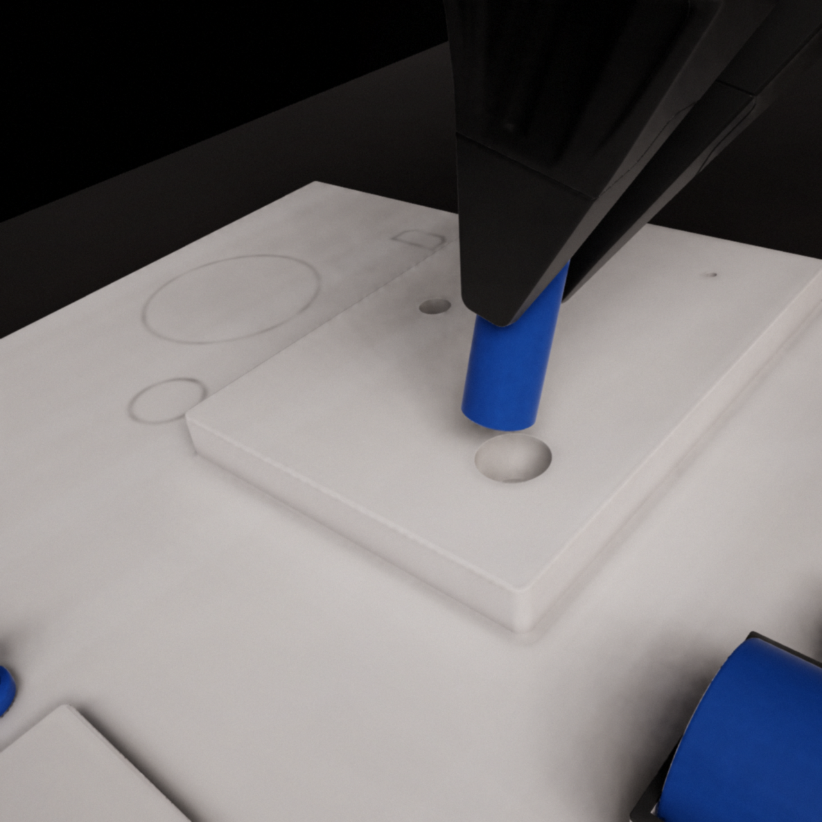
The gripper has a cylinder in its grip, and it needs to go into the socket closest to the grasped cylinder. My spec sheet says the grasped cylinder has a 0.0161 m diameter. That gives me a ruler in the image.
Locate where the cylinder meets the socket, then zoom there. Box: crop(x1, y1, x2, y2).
crop(320, 280, 580, 540)
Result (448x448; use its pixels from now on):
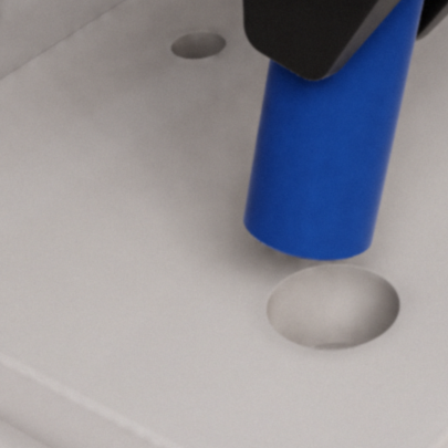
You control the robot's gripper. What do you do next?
Swing the cylinder's top 13° left and 10° toward the camera, pivoting on its leading end. Move the cylinder 3 mm right. Then guide it straight in.
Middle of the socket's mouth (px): (332, 304)
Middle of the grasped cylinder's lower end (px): (307, 231)
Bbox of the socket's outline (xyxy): [267, 264, 398, 347]
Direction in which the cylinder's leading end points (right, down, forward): [-0.12, 0.89, 0.45]
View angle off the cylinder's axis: 64°
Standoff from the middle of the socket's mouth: 12 mm
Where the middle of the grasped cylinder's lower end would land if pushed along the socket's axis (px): (312, 306)
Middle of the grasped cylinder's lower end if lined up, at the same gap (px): (327, 228)
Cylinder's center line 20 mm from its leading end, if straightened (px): (296, 92)
